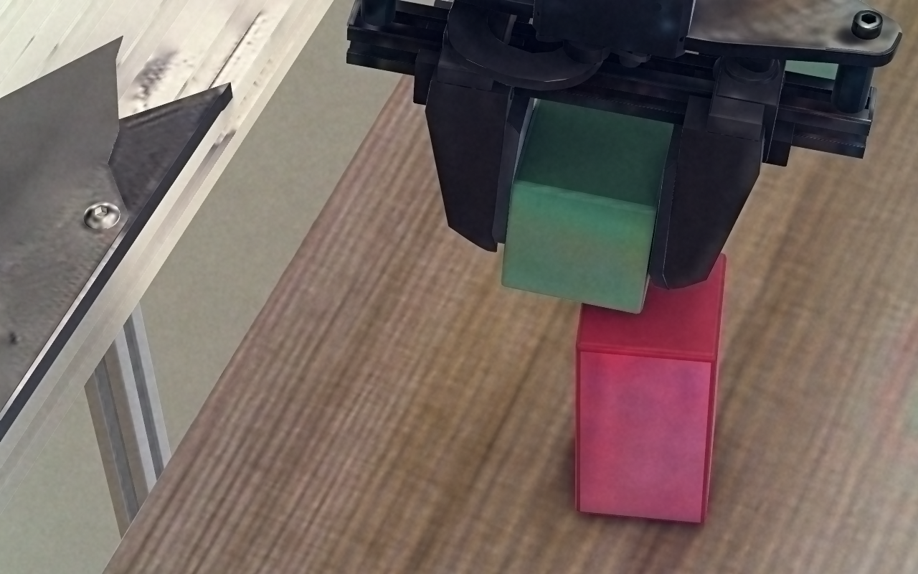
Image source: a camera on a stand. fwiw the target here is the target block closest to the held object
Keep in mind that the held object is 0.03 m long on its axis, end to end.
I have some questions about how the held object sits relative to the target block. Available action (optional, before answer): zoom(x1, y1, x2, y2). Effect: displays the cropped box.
zoom(350, 50, 800, 500)
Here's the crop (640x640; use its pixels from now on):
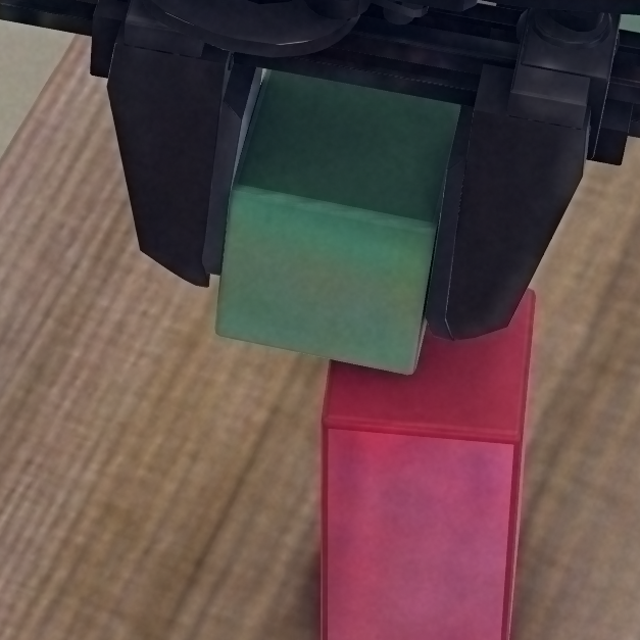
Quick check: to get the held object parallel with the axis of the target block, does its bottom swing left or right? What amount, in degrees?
right, 5.2°
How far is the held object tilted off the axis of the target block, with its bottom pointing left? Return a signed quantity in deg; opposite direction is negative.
5.2
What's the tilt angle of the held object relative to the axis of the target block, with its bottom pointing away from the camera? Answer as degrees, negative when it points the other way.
-4.6
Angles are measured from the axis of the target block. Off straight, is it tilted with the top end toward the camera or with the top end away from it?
Top away
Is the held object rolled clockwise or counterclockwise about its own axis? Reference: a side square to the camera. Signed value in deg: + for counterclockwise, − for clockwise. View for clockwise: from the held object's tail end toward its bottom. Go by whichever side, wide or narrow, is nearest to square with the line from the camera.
-5.1
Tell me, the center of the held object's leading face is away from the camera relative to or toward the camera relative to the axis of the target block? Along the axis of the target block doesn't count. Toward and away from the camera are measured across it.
away
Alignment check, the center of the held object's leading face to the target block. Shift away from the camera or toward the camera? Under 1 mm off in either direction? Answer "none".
toward
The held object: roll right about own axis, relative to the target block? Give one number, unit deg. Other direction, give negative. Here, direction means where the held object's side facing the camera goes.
-4.8
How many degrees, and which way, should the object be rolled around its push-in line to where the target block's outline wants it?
4.8° counterclockwise.
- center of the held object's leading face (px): [331, 288]
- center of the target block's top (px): [430, 351]
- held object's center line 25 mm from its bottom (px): [348, 163]
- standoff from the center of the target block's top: 7.8 mm
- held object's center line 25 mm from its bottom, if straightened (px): [332, 173]
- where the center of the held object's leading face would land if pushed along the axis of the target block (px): [331, 322]
